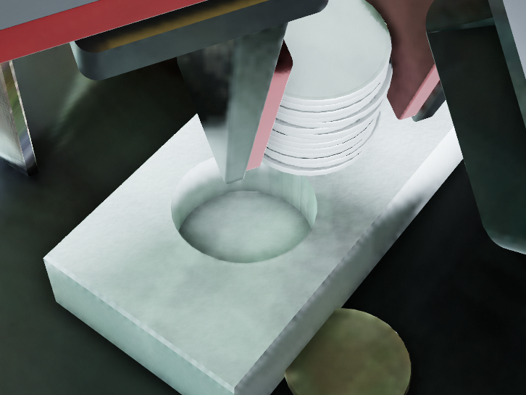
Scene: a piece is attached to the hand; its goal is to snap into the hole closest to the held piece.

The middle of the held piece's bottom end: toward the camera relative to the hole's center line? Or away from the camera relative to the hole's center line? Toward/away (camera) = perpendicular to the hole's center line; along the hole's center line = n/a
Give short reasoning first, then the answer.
Lower end at x=306, y=116, hole at x=243, y=204
Gap along the axis ≈ 20.4 mm
Pushed straight in, it lands at x=304, y=188
Its miss has a component of 16.1 px away from the camera
Scale that way ≈ 4.03 px/mm
Offset = 16.1 / 4.03 = 4.0 mm
=> away
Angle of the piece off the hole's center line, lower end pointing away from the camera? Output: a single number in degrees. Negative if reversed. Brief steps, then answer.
Lower end at x=306, y=116
20 mm back along its center line: x=314, y=44
If it were straight, that would be at x=308, y=31
The difference has a component of 11.6 px toward the camera
At about 4.09 px/mm, that's 11.6 / 4.09 = 2.8 mm
Its top leans asin(2.8 / 20) = 8° that way, so its lower end points away from the camera
=> +8
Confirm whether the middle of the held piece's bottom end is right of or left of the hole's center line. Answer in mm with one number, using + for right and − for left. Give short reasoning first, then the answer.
Lower end at x=306, y=116, hole at x=243, y=204
Gap along the axis ≈ 20.4 mm
Pushed straight in, it lands at x=304, y=188
Its miss has a component of 61.1 px right
Scale that way ≈ 5.22 px/mm
Offset = 61.1 / 5.22 = 11.7 mm
=> +11.7
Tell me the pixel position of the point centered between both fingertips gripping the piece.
x=303, y=85
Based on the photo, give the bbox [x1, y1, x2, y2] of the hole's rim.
[171, 151, 316, 263]
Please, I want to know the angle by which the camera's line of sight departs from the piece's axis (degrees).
36
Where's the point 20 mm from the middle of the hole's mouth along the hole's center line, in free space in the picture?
x=240, y=134
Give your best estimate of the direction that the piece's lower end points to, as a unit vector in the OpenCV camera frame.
[0.08, 0.59, 0.81]
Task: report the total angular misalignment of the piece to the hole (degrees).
8
